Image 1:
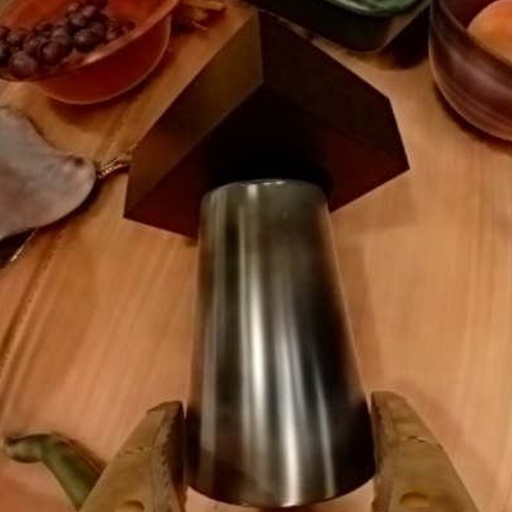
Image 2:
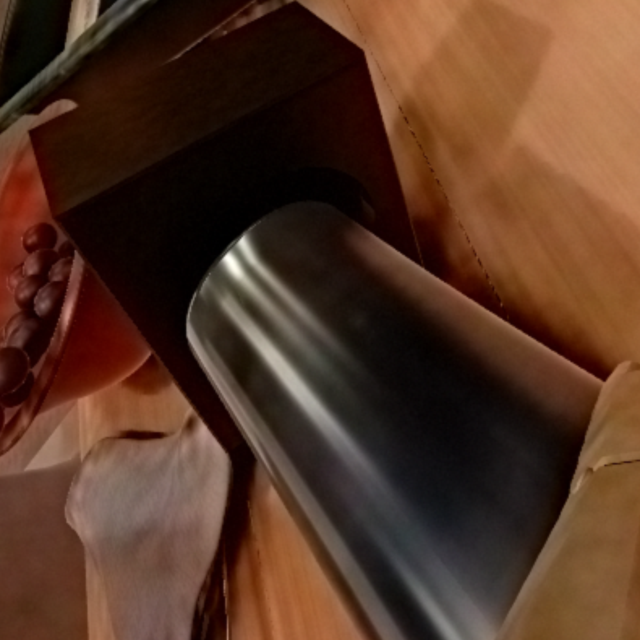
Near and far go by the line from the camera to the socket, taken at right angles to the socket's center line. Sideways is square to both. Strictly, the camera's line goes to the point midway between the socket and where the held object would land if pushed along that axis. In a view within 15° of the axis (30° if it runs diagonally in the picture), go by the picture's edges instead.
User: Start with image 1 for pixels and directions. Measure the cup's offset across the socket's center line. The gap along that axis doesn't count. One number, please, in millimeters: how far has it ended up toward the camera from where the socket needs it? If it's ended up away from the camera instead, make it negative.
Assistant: +10.0 mm
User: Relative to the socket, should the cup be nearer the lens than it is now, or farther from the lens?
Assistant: Farther
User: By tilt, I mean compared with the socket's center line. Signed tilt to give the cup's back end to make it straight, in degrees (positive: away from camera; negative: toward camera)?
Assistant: -15°
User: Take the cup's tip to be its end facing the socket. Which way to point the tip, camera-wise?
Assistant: Away from the camera.
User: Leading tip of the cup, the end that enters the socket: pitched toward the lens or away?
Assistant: Toward the lens
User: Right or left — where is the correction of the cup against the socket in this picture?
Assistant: Right
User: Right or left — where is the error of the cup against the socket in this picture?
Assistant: Left
